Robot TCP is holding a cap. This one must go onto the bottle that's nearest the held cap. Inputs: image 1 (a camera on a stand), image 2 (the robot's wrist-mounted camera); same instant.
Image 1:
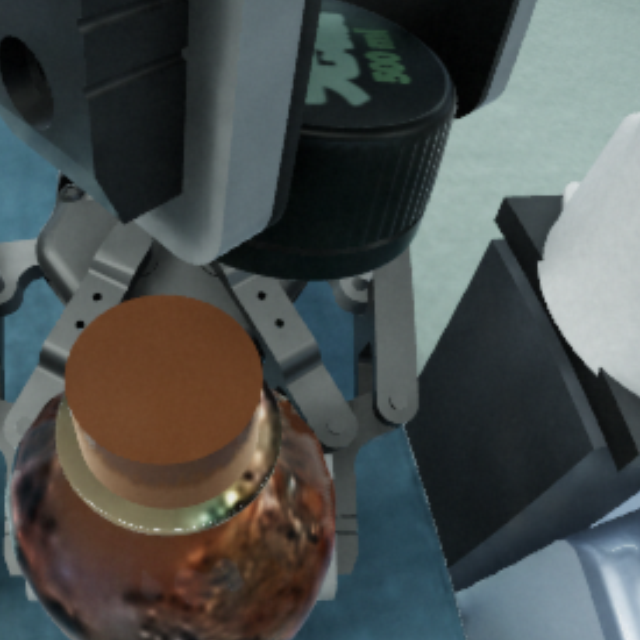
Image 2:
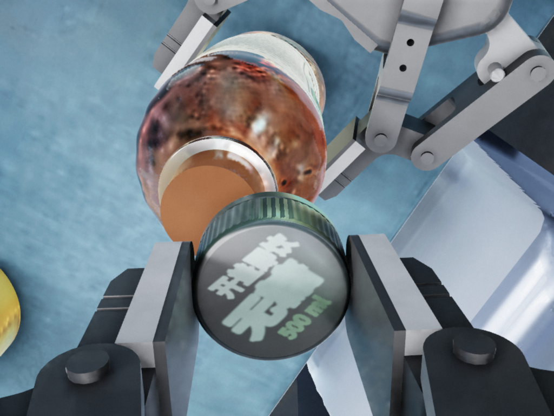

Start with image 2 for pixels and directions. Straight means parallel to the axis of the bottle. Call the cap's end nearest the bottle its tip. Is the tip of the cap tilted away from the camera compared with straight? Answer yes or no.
yes
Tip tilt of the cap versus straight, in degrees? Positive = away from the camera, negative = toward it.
+2°
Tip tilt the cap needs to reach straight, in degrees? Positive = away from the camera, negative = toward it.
-2°
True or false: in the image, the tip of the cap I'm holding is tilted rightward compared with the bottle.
False
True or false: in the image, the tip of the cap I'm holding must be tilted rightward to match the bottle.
True
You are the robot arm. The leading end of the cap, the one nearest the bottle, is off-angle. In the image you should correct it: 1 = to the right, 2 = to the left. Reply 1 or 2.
1
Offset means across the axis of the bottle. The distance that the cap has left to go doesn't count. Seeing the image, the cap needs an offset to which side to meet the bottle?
The left
